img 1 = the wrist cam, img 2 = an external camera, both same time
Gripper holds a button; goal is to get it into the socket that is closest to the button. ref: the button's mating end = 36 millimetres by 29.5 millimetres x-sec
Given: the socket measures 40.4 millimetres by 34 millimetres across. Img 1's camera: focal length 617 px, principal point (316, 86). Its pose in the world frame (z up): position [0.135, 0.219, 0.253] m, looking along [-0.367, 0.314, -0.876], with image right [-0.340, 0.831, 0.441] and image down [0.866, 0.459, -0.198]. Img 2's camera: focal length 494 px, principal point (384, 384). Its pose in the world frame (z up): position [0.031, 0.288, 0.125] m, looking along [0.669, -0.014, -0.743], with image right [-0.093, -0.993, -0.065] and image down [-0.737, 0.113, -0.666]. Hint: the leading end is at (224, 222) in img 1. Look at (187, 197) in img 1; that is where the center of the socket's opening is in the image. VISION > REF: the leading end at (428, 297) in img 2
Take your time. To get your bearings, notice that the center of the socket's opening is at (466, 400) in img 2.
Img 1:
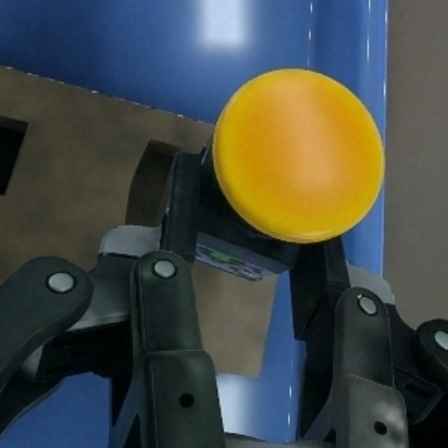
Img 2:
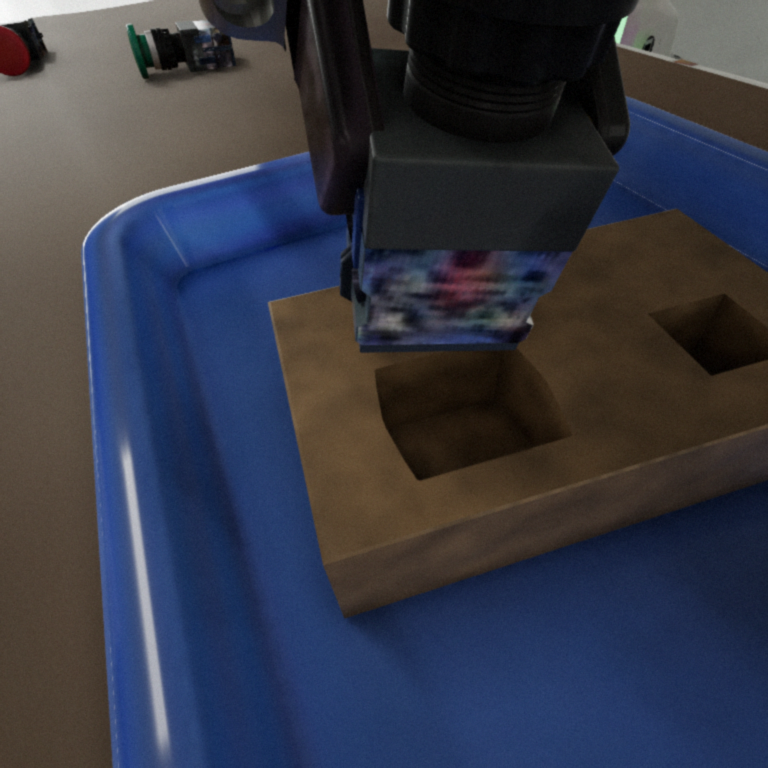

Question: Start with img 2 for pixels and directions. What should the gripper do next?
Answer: Swing the button's tail end 10.5° left and 6.3° away from the camera, pivoting on its leading end. Twist it 10.1° counterclockwise, as seen from its tail end. Shift the button 9.2 mm right and 4.2 mm toward the camera. Then guide it straight in.
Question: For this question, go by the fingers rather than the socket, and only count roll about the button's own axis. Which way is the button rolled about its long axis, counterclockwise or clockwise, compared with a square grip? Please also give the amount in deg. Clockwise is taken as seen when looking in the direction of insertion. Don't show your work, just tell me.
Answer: 10.1° clockwise
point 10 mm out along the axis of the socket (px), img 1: (195, 196)
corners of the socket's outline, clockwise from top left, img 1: (143, 136), (250, 164), (230, 257), (116, 234)
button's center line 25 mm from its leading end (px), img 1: (243, 204)
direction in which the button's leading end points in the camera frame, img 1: [-0.35, 0.39, 0.85]
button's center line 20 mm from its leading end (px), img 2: (449, 214)
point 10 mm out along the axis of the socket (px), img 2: (468, 371)
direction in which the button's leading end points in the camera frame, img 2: [-0.10, 0.56, 0.82]
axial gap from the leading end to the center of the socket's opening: 26.7 mm
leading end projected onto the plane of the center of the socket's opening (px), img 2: (428, 385)
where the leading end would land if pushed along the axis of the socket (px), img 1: (200, 222)
